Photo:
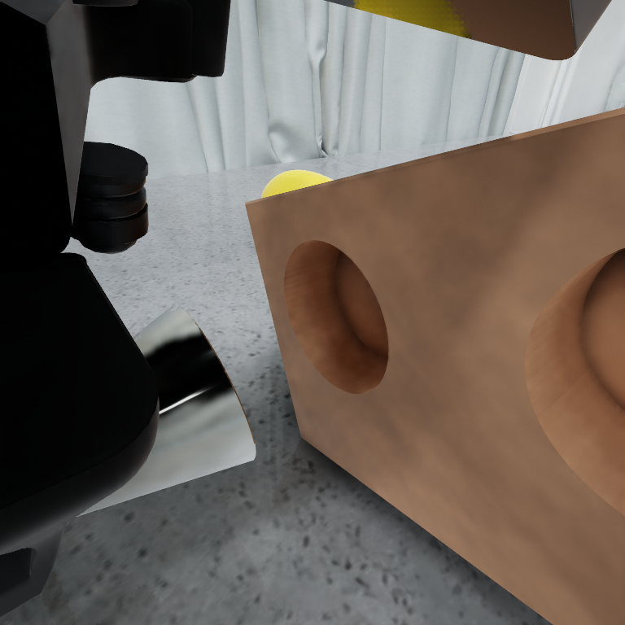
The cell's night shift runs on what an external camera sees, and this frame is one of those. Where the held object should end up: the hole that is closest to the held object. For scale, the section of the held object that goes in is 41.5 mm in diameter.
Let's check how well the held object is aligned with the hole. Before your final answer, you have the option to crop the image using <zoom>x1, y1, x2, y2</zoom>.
<zoom>150, 160, 490, 500</zoom>
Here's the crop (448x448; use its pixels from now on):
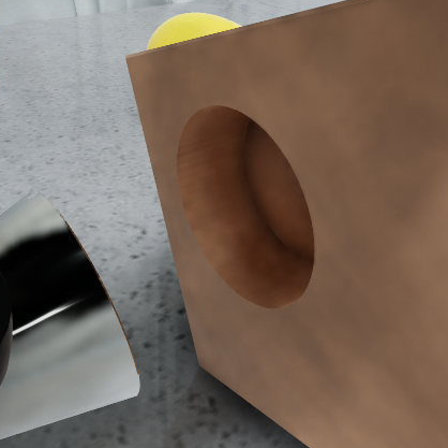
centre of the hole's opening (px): x=235, y=210
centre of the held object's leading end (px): x=81, y=293
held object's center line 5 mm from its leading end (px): x=55, y=307
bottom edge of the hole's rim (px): x=278, y=308
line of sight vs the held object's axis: 80°
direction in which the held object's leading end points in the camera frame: [0.79, -0.40, 0.47]
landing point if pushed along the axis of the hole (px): x=221, y=230

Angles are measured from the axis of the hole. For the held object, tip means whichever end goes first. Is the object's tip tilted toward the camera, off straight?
Yes.

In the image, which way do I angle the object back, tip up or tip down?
Tip down

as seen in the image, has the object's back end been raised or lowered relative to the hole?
it's been lowered.

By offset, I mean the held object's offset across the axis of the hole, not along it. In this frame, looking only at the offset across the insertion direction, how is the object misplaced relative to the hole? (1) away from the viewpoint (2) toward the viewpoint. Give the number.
1
